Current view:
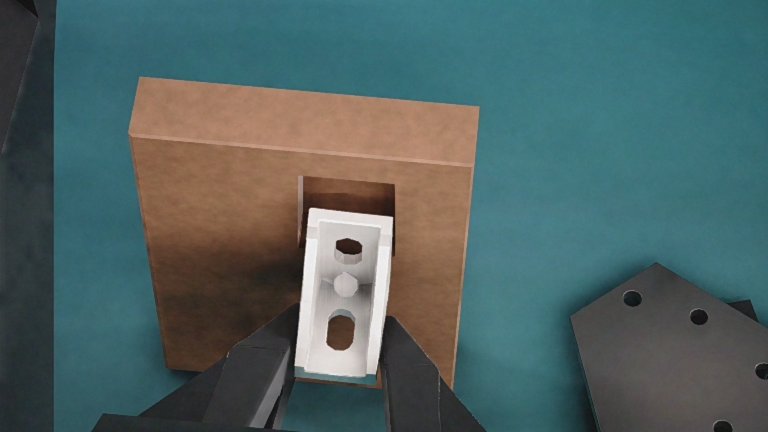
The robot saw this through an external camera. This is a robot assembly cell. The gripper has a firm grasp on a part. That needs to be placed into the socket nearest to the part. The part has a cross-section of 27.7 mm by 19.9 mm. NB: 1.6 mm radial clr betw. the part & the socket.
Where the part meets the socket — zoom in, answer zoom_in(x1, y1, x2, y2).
zoom_in(240, 50, 550, 360)
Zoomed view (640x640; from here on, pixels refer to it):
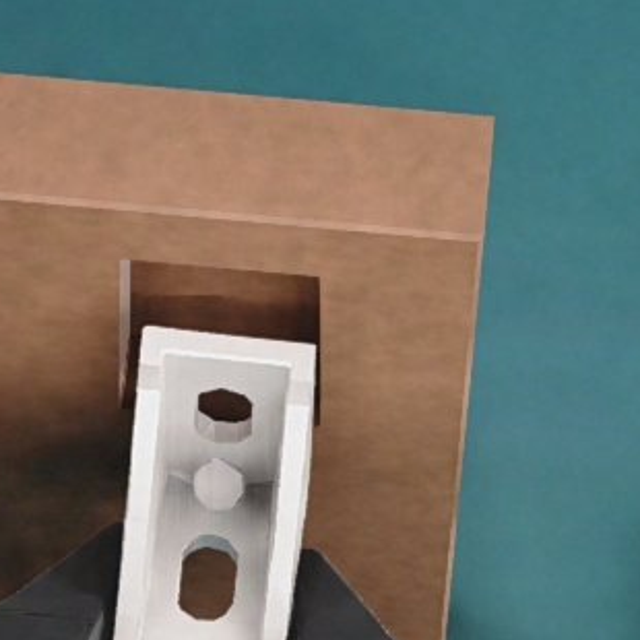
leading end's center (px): (225, 404)
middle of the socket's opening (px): (219, 344)
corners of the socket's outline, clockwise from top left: (114, 258), (325, 277), (319, 426), (120, 408)
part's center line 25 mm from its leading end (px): (200, 598)
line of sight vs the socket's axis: 58°
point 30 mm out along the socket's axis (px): (189, 579)
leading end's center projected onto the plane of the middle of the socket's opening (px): (231, 358)
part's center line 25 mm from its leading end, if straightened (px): (200, 601)
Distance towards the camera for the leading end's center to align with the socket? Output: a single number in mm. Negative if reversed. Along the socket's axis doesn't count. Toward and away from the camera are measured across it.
+2.6
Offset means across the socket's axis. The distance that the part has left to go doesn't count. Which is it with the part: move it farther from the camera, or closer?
Move it closer to the camera, 2.6 mm.
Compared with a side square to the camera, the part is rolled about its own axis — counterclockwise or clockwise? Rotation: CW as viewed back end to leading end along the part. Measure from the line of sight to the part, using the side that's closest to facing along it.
counterclockwise
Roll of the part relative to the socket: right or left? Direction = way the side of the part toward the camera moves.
right
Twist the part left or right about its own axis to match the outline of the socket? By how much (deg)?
left, 2°
